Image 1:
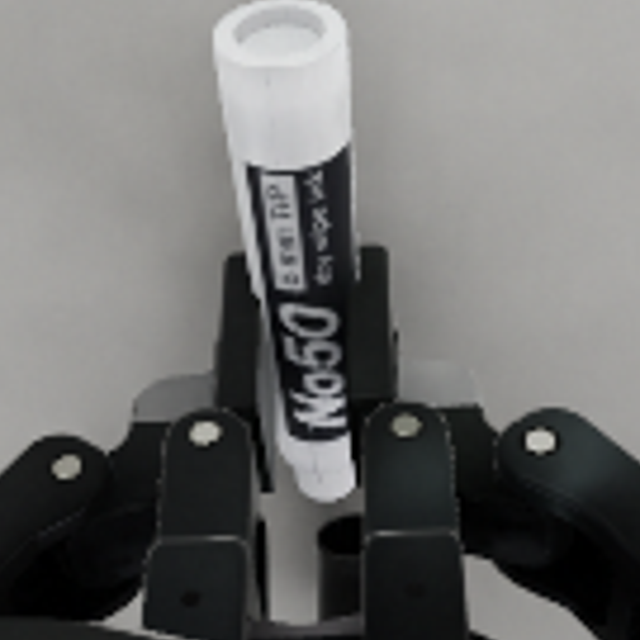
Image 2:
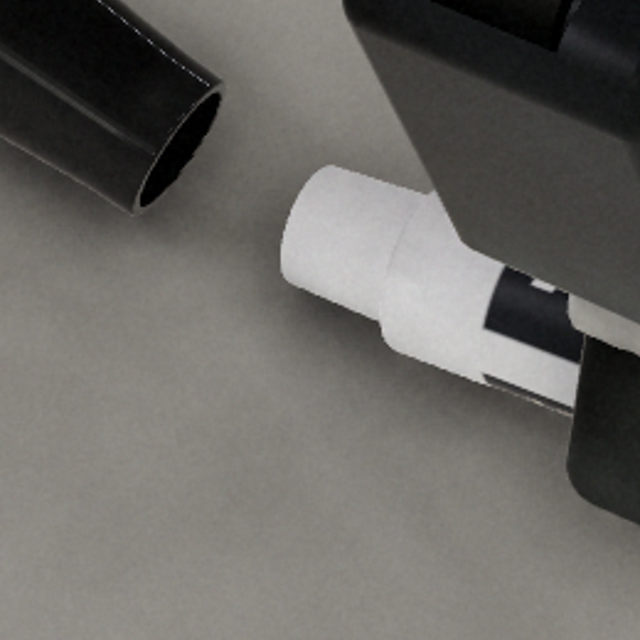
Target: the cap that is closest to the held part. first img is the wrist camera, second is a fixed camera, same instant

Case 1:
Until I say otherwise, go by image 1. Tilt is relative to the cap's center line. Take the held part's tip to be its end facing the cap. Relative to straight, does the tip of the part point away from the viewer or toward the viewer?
away

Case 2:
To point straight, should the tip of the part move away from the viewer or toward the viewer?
toward

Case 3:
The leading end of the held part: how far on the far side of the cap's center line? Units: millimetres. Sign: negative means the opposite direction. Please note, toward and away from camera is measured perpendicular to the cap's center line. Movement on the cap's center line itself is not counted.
2.9

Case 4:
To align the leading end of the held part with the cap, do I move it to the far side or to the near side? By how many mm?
2.9 mm to the near side

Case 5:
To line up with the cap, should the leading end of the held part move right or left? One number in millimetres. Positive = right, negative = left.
4.2
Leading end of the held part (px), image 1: [327, 476]
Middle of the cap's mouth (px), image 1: [353, 535]
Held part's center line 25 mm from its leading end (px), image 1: [318, 400]
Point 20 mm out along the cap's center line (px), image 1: [347, 458]
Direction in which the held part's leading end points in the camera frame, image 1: [0.05, 0.84, 0.54]
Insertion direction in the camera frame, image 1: [0.07, 0.97, 0.23]
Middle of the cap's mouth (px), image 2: [180, 149]
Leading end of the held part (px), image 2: [312, 224]
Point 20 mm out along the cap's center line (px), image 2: [350, 266]
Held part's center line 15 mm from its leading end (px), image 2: [449, 275]
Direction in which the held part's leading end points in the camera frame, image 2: [-0.85, -0.32, 0.42]
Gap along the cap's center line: 13.9 mm
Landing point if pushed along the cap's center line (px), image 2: [195, 144]
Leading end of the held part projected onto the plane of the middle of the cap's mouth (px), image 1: [332, 528]

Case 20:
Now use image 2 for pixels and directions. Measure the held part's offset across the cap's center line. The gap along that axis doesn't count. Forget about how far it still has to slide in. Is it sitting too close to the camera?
No

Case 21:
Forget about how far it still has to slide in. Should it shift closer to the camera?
Yes

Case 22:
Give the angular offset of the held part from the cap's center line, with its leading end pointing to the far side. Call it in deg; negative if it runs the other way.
15

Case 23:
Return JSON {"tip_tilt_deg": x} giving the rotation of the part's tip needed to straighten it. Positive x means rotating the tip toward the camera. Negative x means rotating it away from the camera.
{"tip_tilt_deg": 15}
